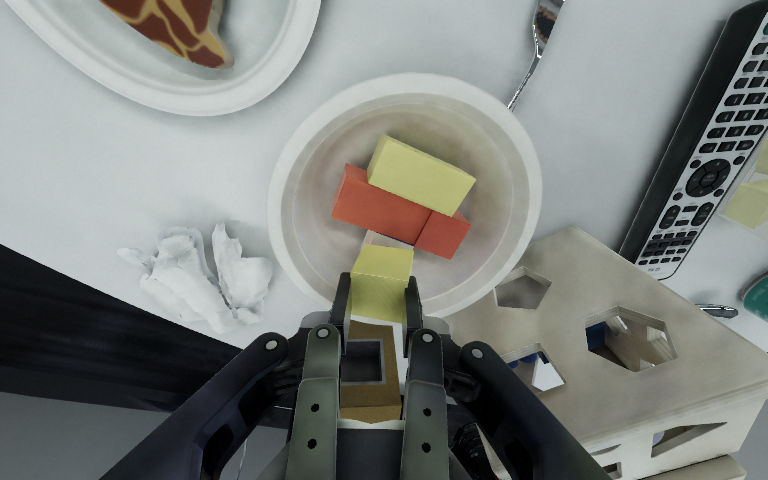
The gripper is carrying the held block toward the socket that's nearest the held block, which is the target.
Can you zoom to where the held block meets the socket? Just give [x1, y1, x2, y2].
[260, 230, 460, 430]
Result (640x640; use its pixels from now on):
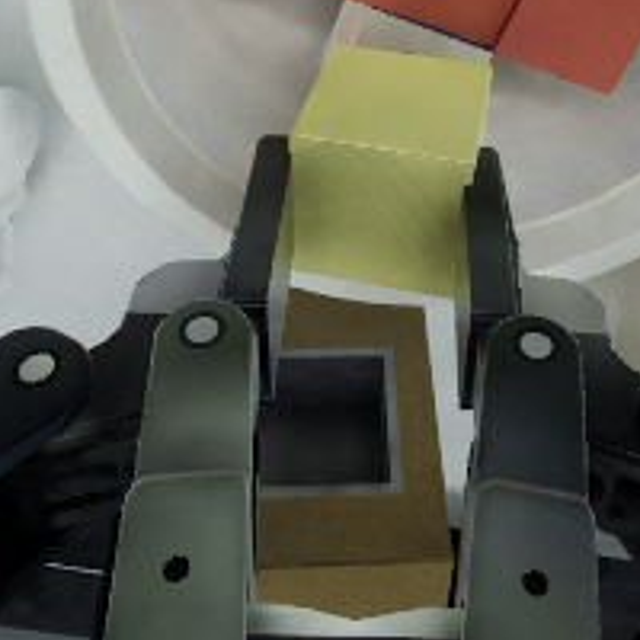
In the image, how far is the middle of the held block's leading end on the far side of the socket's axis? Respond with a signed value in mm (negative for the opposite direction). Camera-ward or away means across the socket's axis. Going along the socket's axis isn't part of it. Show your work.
Leading end at (389, 228), socket at (315, 416)
Gap along the axis ≈ 56.6 mm
Pushed straight in, it lands at (378, 418)
Its miss has a component of 1.3 px toward the camera
Scale that way ≈ 4.02 px/mm
Offset = 1.3 / 4.02 = 0.3 mm
Final answer: -0.3
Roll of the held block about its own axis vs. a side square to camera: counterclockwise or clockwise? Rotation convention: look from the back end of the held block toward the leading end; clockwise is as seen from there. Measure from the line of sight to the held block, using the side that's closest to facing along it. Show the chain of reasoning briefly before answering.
Across its leading end, its midline runs from (313, 215) to (468, 242)
Square to the camera, that would run from (310, 223) to (468, 233)
So it's rolled about 9° clockwise
Final answer: Clockwise
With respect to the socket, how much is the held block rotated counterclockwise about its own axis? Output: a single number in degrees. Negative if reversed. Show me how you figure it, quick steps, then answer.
Across its leading end, its midline runs from (313, 215) to (468, 242)
Matched to the socket, that would run from (310, 229) to (468, 228)
So it's rolled about 15° clockwise
Final answer: -15
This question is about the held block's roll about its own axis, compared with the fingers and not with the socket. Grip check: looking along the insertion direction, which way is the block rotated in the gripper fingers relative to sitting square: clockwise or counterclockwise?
Clockwise
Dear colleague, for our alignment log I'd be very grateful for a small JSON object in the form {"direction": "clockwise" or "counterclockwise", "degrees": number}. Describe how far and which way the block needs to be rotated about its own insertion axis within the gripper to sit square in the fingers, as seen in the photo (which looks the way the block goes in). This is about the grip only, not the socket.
{"direction": "counterclockwise", "degrees": 10}
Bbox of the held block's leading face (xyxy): [289, 167, 477, 302]
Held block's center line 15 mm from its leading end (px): (393, 166)
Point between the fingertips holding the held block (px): (379, 186)
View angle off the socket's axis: 36°
